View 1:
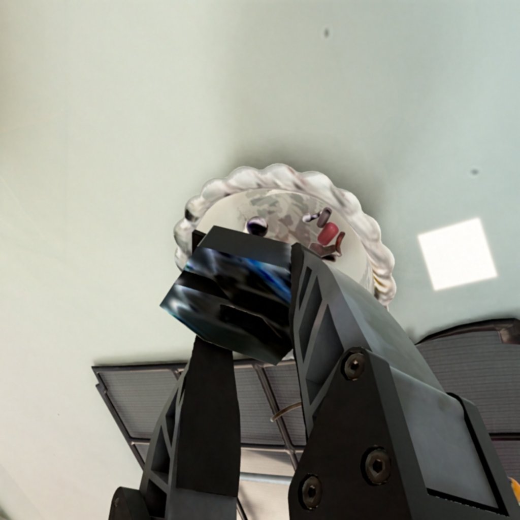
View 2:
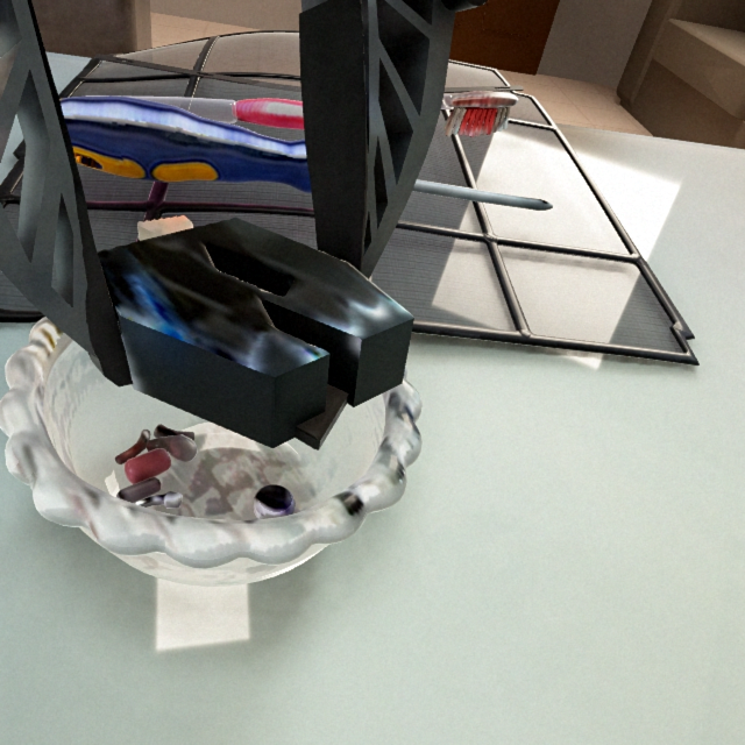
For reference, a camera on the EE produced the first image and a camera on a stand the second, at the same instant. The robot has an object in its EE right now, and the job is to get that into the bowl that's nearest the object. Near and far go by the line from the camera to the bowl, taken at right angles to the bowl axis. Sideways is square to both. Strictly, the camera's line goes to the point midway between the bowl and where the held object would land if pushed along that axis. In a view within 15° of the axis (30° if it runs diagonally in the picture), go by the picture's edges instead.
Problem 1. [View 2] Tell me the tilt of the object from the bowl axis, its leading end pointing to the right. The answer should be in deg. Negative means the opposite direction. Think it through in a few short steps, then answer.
Leading end at [249, 356]
10 mm back along its center line: [251, 316]
If it were straight, that would be at [252, 316]
The difference has a component of 0.4 px to the left
At about 5.28 px/mm, that's 0.4 / 5.28 = 0.1 mm
Its back end leans asin(0.1 / 10) = 1° that way, so its leading end points to the right
Answer: +1
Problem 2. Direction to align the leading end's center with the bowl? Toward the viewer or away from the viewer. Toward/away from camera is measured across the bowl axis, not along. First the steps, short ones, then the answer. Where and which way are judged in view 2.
View 2: leading end at [249, 356], bowl at [225, 376]
View 1: leading end at [251, 281], bowl at [276, 277]
Let g be the gap along the axis, d the offset away from view 2's camera, and s the offset to the right in view 2
s ≈ 4.7 mm
In view 2 it looks 4.3 mm out along the axis: 0.74 g + 0.67 d - 0.01 s = 4.3
In view 1 it looks -7.8 mm across the axis (right is positive): 0.68 d - 0.74 s = -7.8
Solving: g = 11.6 mm, d = -6.4 mm
Answer: away
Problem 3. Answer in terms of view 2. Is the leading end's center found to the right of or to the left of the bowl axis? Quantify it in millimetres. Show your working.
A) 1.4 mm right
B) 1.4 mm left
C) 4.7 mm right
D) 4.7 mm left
Leading end at [249, 356], bowl at [225, 376]
Gap along the axis ≈ 11.7 mm
Pushed straight in, it lands at [246, 398]
Its miss has a component of 22.2 px to the right
Scale that way ≈ 4.71 px/mm
Offset = 22.2 / 4.71 = 4.7 mm
Answer: C
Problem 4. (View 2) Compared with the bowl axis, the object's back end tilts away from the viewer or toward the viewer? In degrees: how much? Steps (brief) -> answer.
Leading end at [249, 356]
10 mm back along its center line: [251, 316]
If it were straight, that would be at [252, 316]
The difference has a component of 0.7 px away from the viewer
At about 3.11 px/mm, that's 0.7 / 3.11 = 0.2 mm
Its back end leans asin(0.2 / 10) = 1° that way, so its leading end points toward the viewer
Answer: 1 deg away
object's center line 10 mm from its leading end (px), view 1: [243, 296]
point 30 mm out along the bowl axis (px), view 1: [254, 323]
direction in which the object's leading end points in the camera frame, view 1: [0.27, -0.49, 0.83]
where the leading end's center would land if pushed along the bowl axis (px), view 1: [259, 266]
